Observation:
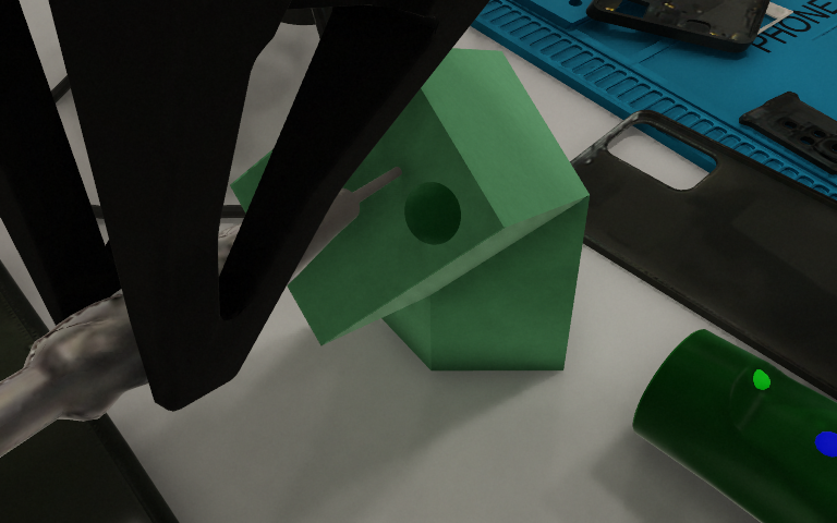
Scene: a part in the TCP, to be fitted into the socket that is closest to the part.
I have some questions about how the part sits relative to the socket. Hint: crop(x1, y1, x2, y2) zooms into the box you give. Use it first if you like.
crop(250, 0, 510, 260)
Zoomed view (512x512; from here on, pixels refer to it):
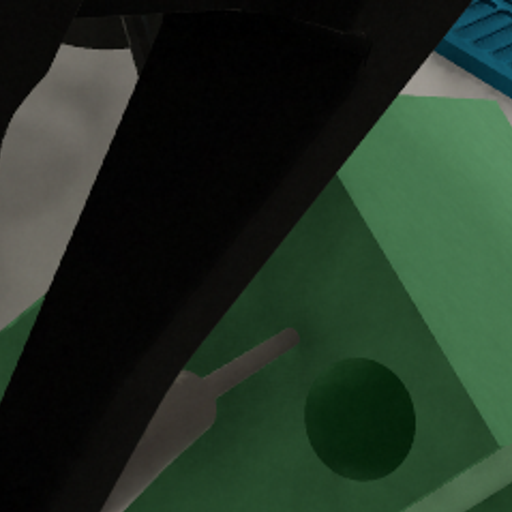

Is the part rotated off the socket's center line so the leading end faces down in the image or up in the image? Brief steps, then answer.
Leading end at (291, 337)
20 mm back along its center line: (175, 409)
If it were straight, that would be at (186, 357)
The difference has a component of 47.8 px down in the image
At about 10.76 px/mm, that's 47.8 / 10.76 = 4.4 mm
Its tail end leans asin(4.4 / 20) = 13° that way, so its leading end points up in the image
Final answer: Up

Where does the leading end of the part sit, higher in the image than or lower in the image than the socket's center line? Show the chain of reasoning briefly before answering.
Leading end at (291, 337), socket at (359, 419)
Gap along the axis ≈ 1.1 mm
Pushed straight in, it lands at (296, 336)
Its miss has a component of 96.1 px up in the image
Scale that way ≈ 9.8 px/mm
Offset = 96.1 / 9.8 = 9.8 mm
Final answer: Higher

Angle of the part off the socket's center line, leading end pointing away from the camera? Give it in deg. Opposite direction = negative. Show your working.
If it were straight, the part would be seen about 30° from end-on
It's seen about 40° from end-on
Its tail end leans 40 - 30 = 10° away from the camera, so its leading end points towards the camera
Final answer: -10

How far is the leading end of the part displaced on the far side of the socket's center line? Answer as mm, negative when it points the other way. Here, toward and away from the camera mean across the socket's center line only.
4.9

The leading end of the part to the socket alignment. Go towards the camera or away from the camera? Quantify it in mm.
Towards, 4.9 mm
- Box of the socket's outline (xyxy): [304, 357, 415, 481]
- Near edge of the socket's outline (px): (414, 407)
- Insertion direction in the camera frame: [0.47, -0.18, 0.87]
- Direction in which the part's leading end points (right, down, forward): [0.53, -0.41, 0.74]
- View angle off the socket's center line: 28 degrees
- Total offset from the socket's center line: 10.9 mm
